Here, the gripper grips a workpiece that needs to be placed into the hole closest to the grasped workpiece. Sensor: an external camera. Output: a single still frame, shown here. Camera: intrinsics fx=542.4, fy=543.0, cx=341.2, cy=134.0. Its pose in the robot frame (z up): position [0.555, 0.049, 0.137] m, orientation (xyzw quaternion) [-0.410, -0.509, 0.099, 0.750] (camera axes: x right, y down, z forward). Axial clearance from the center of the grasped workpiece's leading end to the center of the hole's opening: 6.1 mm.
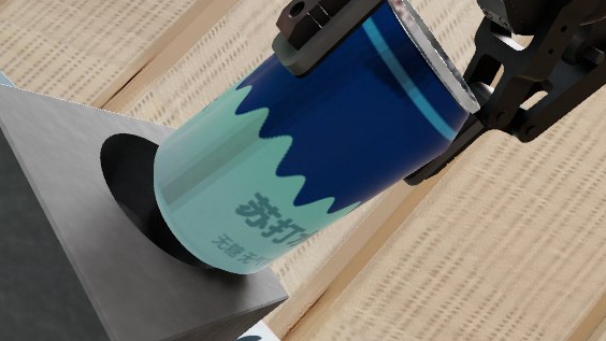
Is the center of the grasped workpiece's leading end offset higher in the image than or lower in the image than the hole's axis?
Lower
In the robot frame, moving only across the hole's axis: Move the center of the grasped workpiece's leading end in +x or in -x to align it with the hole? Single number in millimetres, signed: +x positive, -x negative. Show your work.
Move down in the image ≈ -12.8 mm, along [0.43, 0.90, -0.09]
Move away from the camera ≈ -2.1 mm, along [-0.85, 0.43, 0.30]
x: -12.8 × 0.43 + -2.1 × -0.85 = -3.7 mm
Final answer: -3.7
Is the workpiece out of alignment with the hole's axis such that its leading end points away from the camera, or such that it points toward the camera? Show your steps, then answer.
Leading end at x=204, y=210
50 mm back along its center line: x=297, y=145
If it were straight, that would be at x=294, y=133
The difference has a component of 3.9 px toward the camera
At about 0.56 px/mm, that's 3.9 / 0.56 = 7.0 mm
Its rear end leans asin(7.0 / 50) = 8° that way, so its leading end points away from the camera
Final answer: Away
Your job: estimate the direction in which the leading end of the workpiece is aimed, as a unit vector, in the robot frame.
[-0.45, 0.05, -0.89]
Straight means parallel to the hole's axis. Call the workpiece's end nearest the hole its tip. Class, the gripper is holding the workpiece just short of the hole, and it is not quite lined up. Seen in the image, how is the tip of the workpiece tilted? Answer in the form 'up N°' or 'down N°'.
up 4°
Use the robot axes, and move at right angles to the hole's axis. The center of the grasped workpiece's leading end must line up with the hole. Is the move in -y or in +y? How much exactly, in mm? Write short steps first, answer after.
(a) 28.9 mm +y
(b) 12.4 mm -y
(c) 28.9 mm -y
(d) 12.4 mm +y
Move down in the image ≈ -12.8 mm, along [0.43, 0.90, -0.09]
Move away from the camera ≈ -2.1 mm, along [-0.85, 0.43, 0.30]
y: -12.8 × 0.9 + -2.1 × 0.43 = -12.4 mm
Final answer: b
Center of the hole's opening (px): x=171, y=198
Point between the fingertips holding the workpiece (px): x=348, y=120
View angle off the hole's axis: 64 degrees
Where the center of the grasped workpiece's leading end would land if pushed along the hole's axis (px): x=193, y=219
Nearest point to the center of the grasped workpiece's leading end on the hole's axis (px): x=181, y=188
